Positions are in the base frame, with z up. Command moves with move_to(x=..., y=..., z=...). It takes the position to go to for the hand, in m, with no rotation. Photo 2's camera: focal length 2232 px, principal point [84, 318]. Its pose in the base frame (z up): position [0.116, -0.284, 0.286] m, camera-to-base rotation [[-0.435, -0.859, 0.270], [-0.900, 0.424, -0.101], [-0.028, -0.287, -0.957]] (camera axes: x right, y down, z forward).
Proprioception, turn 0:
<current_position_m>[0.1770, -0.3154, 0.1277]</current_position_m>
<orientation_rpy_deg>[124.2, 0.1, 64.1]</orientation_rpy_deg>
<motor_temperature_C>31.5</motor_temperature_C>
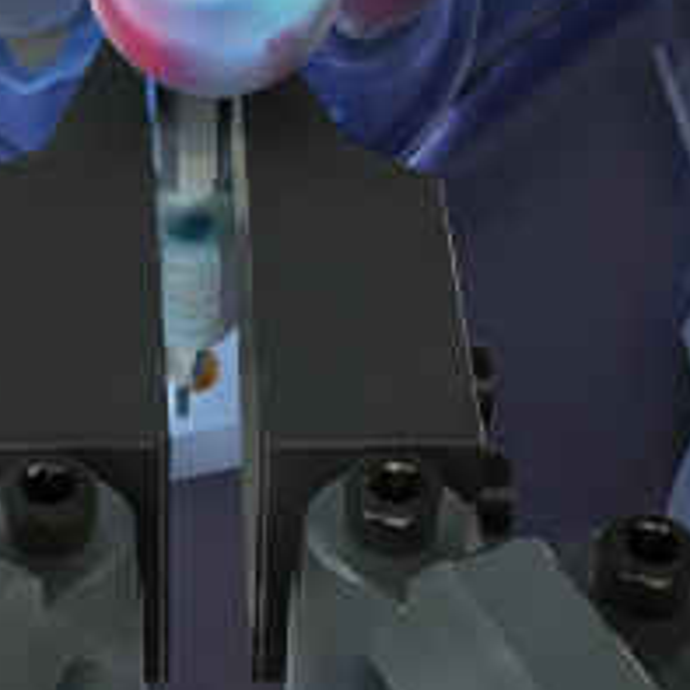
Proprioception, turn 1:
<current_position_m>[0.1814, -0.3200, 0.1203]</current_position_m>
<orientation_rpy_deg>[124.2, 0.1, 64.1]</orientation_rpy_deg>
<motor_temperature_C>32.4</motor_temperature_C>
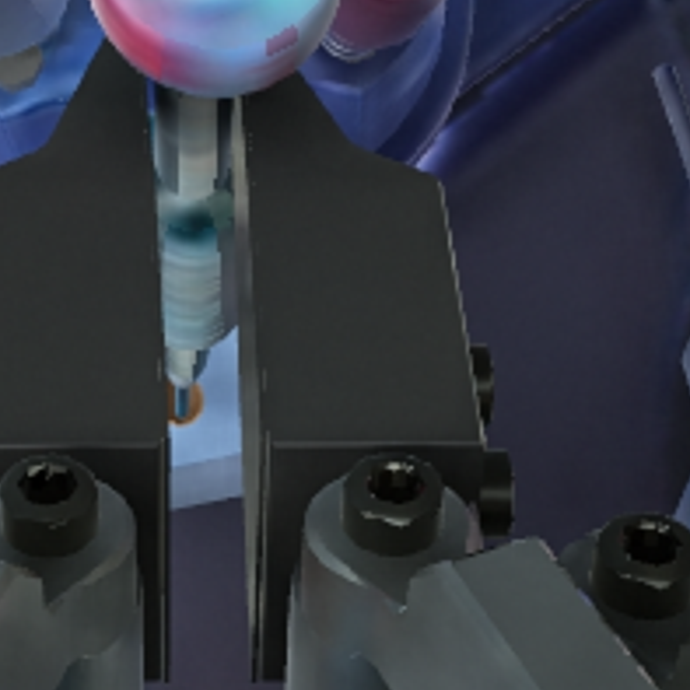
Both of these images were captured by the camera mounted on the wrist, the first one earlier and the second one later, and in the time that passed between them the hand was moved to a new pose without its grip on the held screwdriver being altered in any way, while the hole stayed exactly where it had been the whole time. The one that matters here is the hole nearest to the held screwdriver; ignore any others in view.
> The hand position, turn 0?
[0.1770, -0.3154, 0.1277]
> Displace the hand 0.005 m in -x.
move_to(x=0.1764, y=-0.3200, z=0.1203)
